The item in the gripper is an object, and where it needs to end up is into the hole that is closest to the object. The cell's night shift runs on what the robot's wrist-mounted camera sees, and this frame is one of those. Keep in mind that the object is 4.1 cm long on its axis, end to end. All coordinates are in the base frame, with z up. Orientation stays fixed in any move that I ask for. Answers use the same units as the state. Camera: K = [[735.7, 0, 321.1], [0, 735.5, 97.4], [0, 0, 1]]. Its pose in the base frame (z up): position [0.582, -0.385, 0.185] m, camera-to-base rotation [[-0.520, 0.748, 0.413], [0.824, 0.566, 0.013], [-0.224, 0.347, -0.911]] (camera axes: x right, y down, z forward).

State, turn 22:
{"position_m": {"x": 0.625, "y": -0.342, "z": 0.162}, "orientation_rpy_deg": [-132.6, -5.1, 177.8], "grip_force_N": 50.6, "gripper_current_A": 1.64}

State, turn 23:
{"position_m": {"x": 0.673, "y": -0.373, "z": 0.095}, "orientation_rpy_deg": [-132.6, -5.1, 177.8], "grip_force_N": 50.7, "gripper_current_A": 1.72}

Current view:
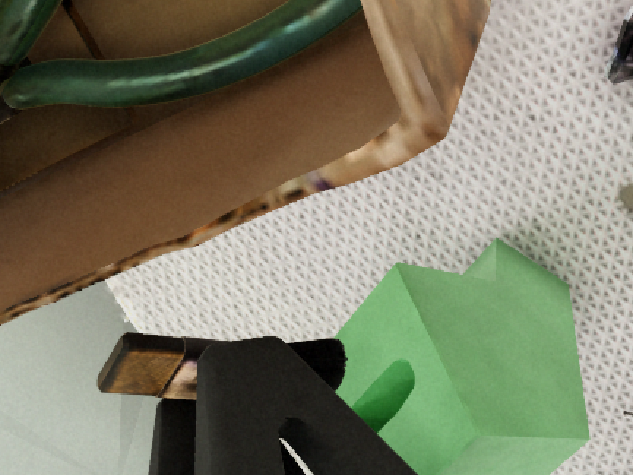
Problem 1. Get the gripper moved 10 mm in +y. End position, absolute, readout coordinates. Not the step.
{"x": 0.673, "y": -0.363, "z": 0.095}
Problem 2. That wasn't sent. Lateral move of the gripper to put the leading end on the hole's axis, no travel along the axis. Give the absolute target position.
{"x": 0.681, "y": -0.374, "z": 0.094}
